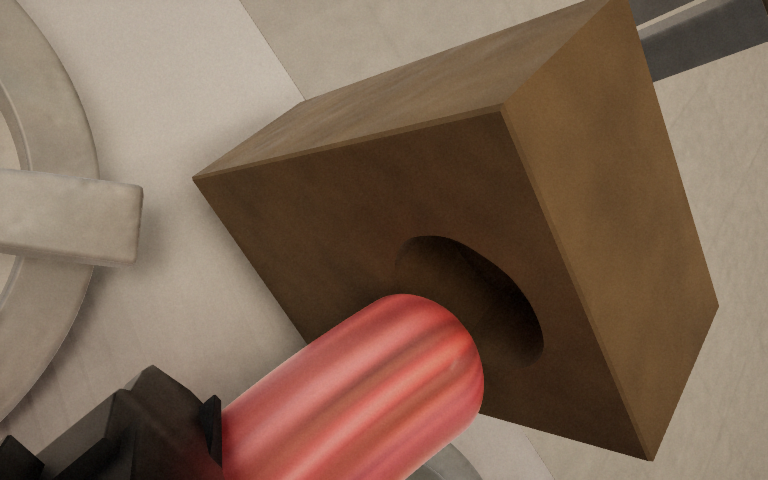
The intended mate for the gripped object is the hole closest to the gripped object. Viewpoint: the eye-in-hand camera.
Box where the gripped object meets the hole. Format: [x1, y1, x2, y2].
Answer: [200, 60, 620, 480]
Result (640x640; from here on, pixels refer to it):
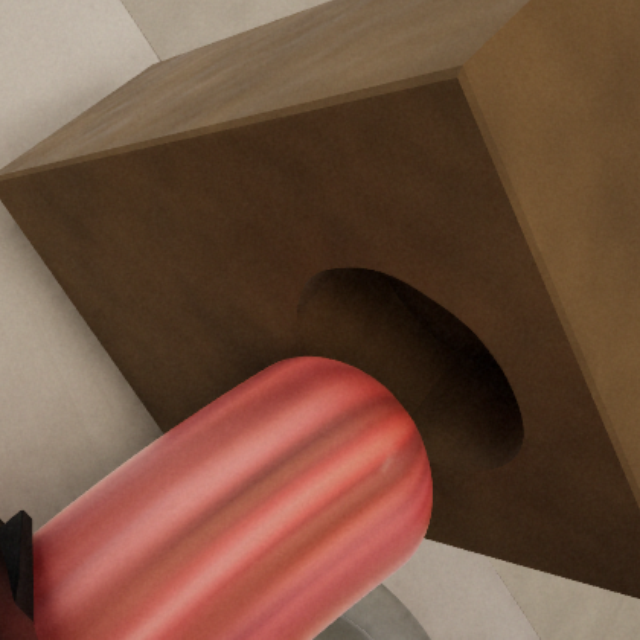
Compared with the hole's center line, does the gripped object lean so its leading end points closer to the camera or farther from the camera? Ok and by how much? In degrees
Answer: Closer, 12 degrees
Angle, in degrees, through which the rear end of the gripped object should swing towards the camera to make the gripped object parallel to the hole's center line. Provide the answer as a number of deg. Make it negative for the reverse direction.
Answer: 12
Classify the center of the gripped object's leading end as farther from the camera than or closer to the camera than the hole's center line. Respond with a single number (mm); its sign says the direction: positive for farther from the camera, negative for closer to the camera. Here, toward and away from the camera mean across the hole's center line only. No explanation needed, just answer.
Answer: 1.6
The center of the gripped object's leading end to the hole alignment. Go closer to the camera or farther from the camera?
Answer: Closer
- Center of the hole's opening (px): (403, 373)
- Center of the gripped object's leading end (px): (383, 395)
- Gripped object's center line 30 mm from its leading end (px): (198, 593)
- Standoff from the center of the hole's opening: 3.0 mm
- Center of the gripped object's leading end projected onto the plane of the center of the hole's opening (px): (397, 378)
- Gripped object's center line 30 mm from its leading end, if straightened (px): (219, 602)
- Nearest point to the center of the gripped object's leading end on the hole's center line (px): (389, 390)
